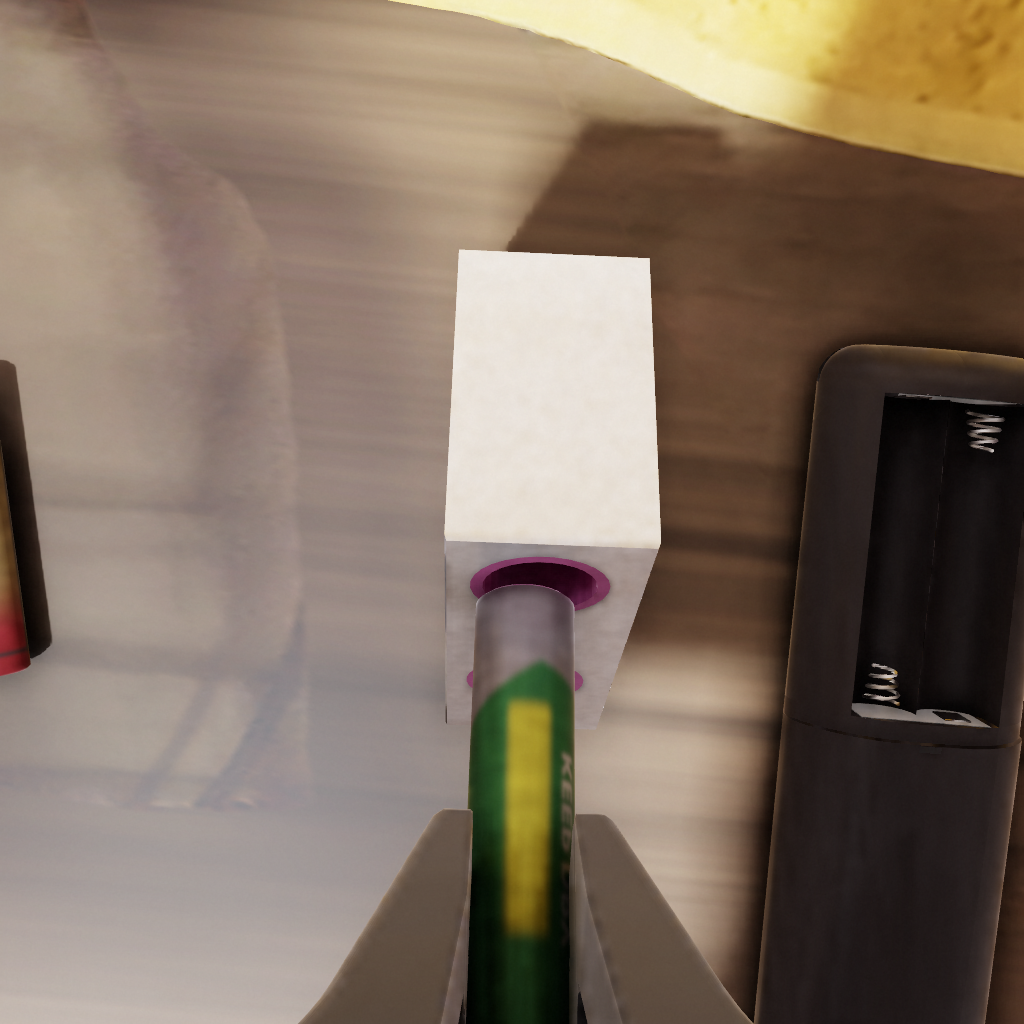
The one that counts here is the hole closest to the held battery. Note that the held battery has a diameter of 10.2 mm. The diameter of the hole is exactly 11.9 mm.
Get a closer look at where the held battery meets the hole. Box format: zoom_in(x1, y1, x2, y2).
zoom_in(320, 480, 830, 990)
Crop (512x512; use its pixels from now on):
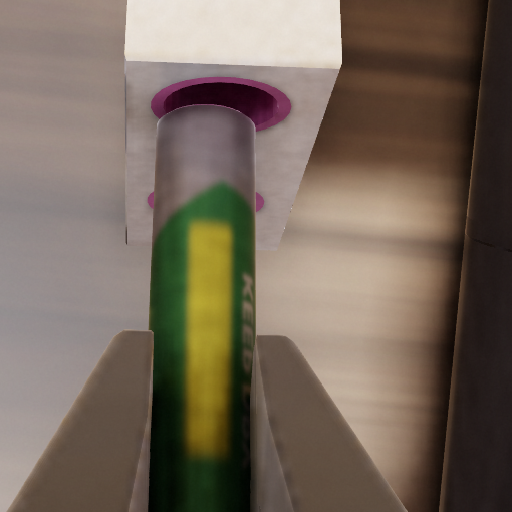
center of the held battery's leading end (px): [205, 123]
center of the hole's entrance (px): [220, 107]
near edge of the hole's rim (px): [221, 82]
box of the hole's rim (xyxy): [163, 82, 279, 130]
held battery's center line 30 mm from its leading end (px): [199, 417]
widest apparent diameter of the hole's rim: 116 px
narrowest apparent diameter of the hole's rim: 48 px
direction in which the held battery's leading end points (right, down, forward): [0.02, -0.87, 0.50]
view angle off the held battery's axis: 64 degrees
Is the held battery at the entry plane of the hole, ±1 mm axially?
yes
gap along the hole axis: 0.8 mm
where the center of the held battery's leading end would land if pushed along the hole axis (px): [206, 116]
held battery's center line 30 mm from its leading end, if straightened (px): [200, 420]
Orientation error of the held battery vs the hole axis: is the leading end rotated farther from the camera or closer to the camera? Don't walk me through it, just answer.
farther
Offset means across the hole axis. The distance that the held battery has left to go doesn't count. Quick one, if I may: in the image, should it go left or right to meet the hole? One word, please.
right
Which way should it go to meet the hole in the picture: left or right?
Right
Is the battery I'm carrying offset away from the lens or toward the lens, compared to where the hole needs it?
It's offset away from the lens.
